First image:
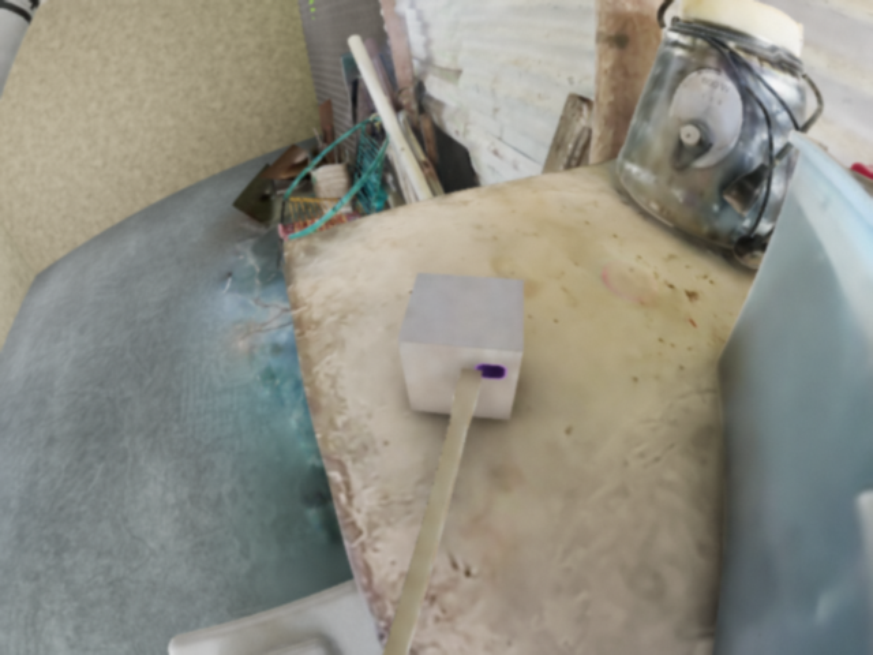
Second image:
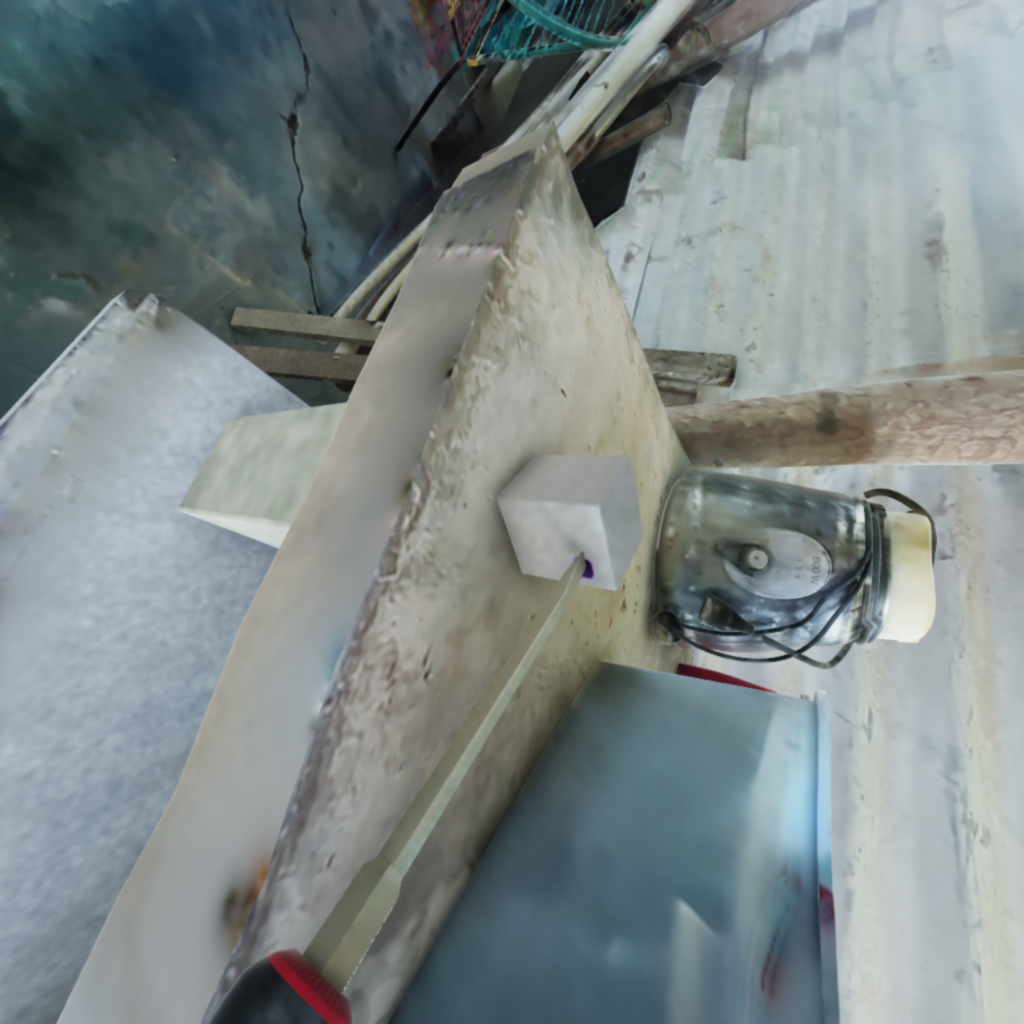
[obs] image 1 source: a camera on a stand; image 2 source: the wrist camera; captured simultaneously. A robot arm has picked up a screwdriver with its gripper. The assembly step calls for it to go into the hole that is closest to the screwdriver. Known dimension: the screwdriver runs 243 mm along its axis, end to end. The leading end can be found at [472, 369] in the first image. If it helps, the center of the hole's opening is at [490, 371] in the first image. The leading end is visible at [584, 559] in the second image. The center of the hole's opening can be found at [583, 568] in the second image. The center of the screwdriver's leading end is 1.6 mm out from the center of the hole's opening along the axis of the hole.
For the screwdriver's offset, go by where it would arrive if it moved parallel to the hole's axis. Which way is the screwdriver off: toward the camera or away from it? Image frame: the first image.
Toward the camera, 2 mm.
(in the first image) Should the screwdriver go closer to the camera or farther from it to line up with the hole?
Farther
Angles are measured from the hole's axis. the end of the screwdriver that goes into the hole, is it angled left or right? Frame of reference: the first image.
right
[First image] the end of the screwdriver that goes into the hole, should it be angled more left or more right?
left
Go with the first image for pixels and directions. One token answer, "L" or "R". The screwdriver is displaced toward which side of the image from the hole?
L
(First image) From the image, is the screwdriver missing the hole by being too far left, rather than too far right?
Yes
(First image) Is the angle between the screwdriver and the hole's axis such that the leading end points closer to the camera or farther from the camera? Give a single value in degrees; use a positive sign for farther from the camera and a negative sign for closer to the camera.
2
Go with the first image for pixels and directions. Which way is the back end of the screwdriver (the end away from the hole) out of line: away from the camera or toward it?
Toward it
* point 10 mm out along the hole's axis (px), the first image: [488, 393]
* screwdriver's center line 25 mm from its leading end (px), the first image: [458, 427]
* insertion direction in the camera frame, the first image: [0.16, -0.73, 0.67]
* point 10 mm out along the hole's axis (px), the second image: [574, 583]
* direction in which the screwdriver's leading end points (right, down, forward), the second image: [0.48, -0.51, 0.71]
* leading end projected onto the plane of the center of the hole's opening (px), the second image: [585, 556]
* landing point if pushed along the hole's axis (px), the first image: [472, 366]
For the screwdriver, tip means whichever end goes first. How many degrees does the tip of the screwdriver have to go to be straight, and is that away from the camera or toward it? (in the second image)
5°, toward the camera
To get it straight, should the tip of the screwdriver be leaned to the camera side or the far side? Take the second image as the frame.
Lean it 5° to the camera side.
